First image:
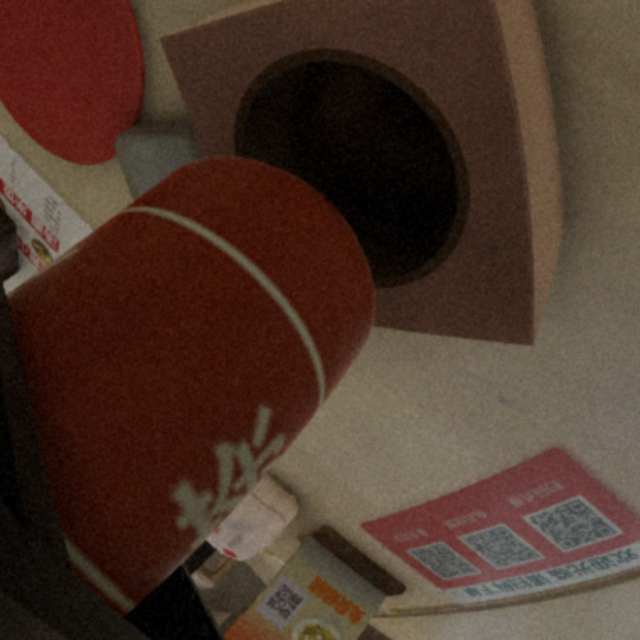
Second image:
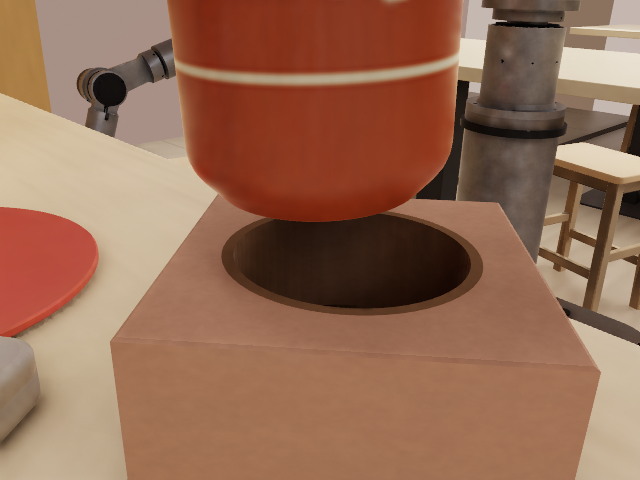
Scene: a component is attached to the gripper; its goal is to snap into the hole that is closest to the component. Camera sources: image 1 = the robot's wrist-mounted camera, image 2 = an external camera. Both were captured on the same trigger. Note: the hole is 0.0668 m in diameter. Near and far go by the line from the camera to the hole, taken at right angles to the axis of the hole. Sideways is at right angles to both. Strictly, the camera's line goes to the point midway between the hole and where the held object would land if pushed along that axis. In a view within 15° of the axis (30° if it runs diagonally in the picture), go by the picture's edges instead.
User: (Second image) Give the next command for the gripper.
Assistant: Swing the component's tail end 3° right and 3° farther from the camera, pivoting on its leading end. Shift the component 9.3 mm right and 7.9 mm farther from the camera. Then push it straight in.
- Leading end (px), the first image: (280, 248)
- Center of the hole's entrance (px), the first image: (341, 179)
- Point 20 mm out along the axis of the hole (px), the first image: (306, 216)
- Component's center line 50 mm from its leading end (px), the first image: (148, 378)
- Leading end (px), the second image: (319, 182)
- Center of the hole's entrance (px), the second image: (351, 251)
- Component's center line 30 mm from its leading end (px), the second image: (317, 63)
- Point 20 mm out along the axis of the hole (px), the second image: (354, 184)
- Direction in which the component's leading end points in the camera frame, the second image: [0.02, 0.90, 0.43]
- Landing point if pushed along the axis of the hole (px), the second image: (317, 261)
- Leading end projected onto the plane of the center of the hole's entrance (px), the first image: (321, 205)
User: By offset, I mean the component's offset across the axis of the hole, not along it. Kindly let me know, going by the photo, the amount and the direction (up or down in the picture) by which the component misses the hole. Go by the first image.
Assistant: Down, 1.0 mm
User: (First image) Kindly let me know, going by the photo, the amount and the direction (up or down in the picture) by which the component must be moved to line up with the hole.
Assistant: Up, 1.0 mm
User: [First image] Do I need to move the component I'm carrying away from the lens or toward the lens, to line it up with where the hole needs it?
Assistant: I need to move it toward the lens.
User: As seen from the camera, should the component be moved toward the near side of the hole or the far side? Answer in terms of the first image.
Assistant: near
